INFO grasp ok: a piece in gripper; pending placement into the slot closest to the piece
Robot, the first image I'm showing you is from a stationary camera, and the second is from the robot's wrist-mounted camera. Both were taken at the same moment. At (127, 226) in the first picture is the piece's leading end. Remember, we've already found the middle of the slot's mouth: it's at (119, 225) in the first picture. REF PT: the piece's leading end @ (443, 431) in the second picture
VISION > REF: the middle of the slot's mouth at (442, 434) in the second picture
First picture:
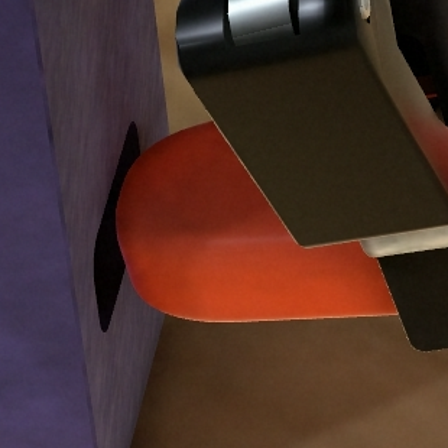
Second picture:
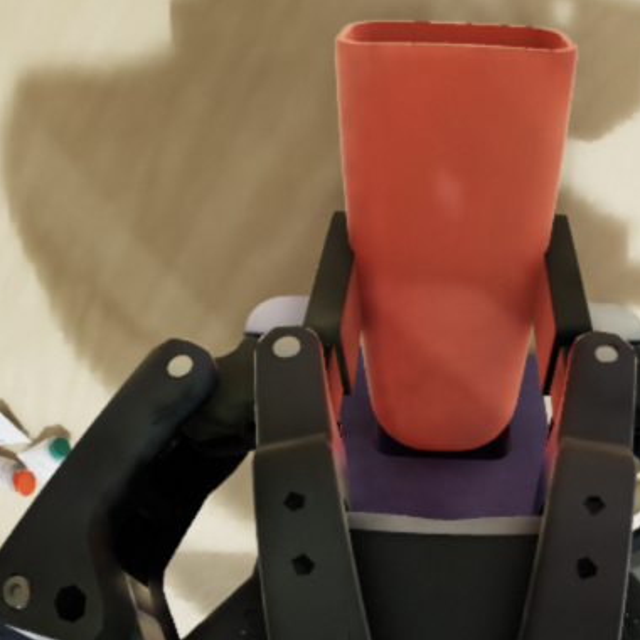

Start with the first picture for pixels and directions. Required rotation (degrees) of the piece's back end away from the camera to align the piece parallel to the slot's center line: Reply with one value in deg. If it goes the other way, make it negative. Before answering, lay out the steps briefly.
Leading end at (127, 226)
20 mm back along its center line: (237, 218)
If it were straight, that would be at (240, 230)
The difference has a component of 1.8 px closer to the camera
At about 1.0 px/mm, that's 1.8 / 1.0 = 1.8 mm
Its back end leans asin(1.8 / 20) = 5° that way, so its leading end points farther from the camera
So: +5
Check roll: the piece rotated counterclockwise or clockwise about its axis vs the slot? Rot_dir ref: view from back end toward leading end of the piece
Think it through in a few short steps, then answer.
Across its leading end, its midline runs from (116, 191) to (138, 260)
Matched to the slot, that would run from (116, 190) to (138, 262)
So it's rolled about 2° counterclockwise
So: counterclockwise
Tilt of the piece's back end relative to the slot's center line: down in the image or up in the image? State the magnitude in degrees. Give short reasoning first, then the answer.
Leading end at (127, 226)
20 mm back along its center line: (237, 218)
If it were straight, that would be at (240, 230)
The difference has a component of 12.4 px up in the image
At about 5.76 px/mm, that's 12.4 / 5.76 = 2.2 mm
Its back end leans asin(2.2 / 20) = 6° that way, so its leading end points down in the image
So: up, 6°
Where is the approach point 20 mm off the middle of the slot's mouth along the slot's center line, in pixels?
(231, 229)
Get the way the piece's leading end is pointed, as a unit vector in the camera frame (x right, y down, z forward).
[-0.95, 0.07, 0.31]
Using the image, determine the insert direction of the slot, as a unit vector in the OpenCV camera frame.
[-0.97, -0.04, 0.23]
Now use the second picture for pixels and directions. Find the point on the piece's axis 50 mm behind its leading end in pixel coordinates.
(447, 307)
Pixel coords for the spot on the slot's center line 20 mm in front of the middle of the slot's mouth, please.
(443, 385)
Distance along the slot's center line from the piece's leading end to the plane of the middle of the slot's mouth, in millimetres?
1.6 mm
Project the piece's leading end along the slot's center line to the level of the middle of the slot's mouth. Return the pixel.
(443, 434)
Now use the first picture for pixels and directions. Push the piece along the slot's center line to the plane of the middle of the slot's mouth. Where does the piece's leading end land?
(118, 226)
